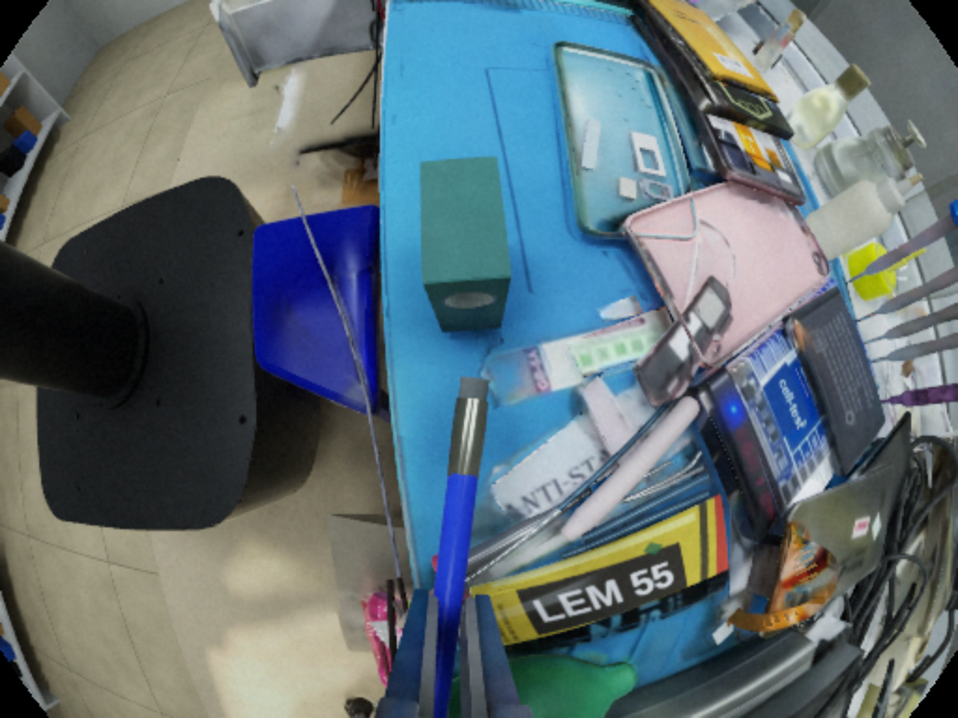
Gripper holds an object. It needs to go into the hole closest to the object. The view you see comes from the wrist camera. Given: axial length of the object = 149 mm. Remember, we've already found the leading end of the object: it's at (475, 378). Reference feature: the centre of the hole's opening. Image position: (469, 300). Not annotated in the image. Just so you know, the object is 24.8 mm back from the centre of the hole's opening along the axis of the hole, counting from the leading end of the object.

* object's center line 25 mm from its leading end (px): (464, 466)
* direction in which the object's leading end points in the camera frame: [0.12, -0.98, 0.18]
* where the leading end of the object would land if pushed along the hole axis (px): (469, 296)
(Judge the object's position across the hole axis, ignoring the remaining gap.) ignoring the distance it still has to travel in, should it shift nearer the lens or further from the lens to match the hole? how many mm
further from the lens, 4 mm
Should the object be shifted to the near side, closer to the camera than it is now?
No
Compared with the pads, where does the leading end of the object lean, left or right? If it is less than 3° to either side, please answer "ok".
ok
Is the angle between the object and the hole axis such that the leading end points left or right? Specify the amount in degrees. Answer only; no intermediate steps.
right, 11°
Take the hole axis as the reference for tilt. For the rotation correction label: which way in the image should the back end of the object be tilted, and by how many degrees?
Right, 11°
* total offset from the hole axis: 4 mm
